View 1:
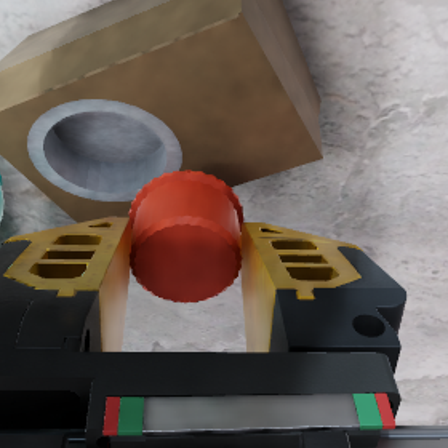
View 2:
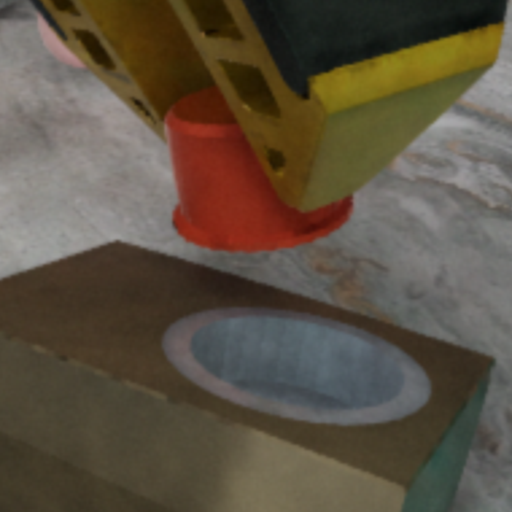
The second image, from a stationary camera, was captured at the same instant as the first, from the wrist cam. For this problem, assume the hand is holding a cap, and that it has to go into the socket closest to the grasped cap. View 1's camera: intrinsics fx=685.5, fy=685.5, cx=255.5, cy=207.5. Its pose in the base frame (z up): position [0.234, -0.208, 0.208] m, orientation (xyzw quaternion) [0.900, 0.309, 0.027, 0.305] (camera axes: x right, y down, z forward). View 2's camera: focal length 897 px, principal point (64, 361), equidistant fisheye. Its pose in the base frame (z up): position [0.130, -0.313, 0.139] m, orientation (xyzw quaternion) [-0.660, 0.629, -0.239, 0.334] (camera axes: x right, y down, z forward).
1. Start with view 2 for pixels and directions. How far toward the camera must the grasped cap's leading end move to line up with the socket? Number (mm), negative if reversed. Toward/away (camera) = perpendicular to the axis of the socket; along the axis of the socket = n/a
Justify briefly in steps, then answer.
View 2: leading end at (263, 211), socket at (298, 358)
View 1: leading end at (187, 218), socket at (105, 154)
Let g be the gap along the axis, d the offset away from view 2's camera, and s the offset to the right in view 2
s ≈ -10.0 mm
In view 2 it looks 24.6 mm out along the axis: 0.93 g + 0.38 d + 0.01 s = 24.6
In view 1 it looks 24.9 mm across the axis (right is positive): 0.87 d - 0.5 s = 24.9
Solving: g = 17.2 mm, d = 22.9 mm
Answer: +22.9

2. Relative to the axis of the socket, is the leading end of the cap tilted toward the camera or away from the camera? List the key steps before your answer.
If it were straight, the cap would be seen about 77° from end-on
It's seen about 67° from end-on
Its tail end leans 77 - 67 = 10° toward the camera, so its leading end points away from the camera
Answer: away
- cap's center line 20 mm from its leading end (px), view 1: (186, 262)
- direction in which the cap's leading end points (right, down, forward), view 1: [-0.07, -0.57, 0.82]
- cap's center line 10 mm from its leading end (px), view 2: (256, 159)
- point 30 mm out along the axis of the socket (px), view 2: (330, 176)
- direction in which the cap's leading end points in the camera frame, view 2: [0.21, 0.84, 0.51]
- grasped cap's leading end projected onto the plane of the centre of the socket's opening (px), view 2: (249, 301)
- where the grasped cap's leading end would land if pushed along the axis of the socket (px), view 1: (188, 172)

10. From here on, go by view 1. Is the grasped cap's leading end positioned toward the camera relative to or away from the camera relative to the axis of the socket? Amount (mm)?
away, 4.8 mm

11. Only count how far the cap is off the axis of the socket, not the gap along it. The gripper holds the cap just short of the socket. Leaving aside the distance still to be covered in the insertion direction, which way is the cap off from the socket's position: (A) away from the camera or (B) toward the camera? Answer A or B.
A
